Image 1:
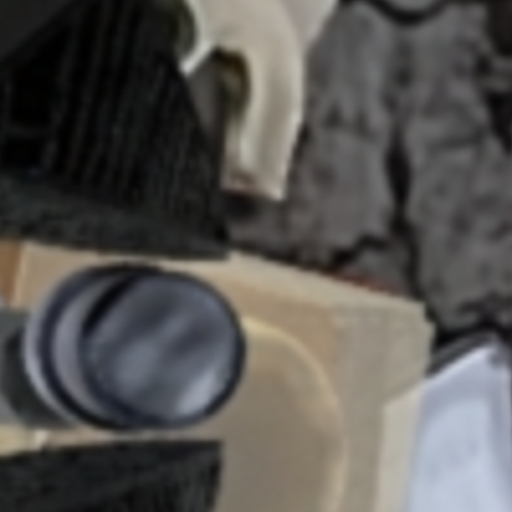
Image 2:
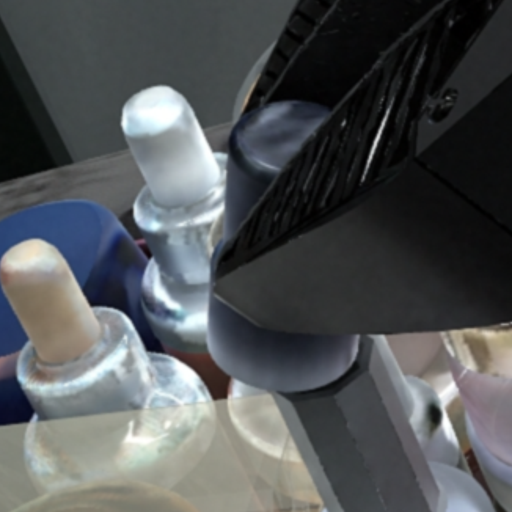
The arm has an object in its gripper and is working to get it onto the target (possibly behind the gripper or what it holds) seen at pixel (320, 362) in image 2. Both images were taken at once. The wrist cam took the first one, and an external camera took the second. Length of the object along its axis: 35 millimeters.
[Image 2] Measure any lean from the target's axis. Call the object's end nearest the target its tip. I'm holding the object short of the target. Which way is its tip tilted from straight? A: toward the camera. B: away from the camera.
B

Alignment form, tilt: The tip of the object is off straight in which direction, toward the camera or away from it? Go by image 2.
The tip is off straight by 9° away from the camera.

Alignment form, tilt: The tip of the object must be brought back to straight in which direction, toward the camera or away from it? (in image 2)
The tip must be brought back 9° toward the camera.

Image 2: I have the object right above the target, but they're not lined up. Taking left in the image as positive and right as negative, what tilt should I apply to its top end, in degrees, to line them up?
22°

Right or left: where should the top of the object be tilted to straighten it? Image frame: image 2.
left

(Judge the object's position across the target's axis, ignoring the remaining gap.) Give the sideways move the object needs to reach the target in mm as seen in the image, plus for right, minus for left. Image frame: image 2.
+3.6 mm

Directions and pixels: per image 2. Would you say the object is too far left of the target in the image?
Yes

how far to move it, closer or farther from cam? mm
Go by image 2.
farther, 2.8 mm
